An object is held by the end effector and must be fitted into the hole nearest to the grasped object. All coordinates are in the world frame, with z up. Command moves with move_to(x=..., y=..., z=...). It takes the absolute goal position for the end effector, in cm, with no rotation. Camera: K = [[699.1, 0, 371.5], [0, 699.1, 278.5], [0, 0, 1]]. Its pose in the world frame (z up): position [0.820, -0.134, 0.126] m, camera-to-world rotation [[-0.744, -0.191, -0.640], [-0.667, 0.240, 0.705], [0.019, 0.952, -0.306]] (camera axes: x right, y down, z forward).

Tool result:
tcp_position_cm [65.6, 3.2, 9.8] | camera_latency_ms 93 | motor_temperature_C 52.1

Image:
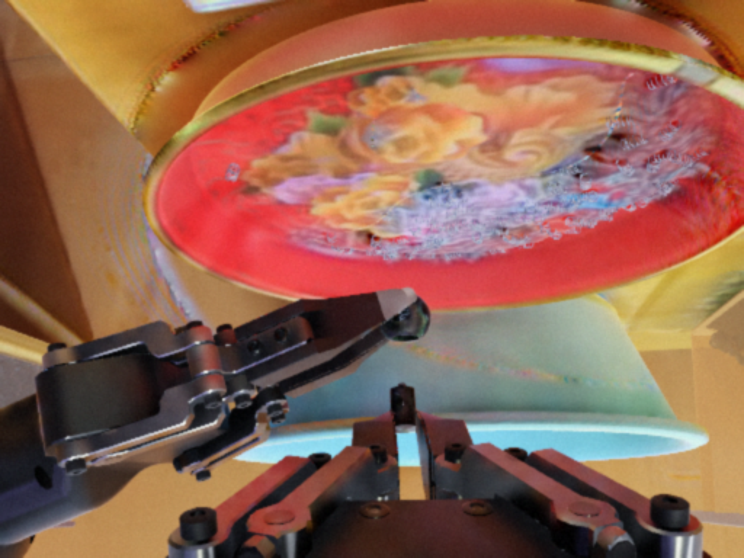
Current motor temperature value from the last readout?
52.1 C
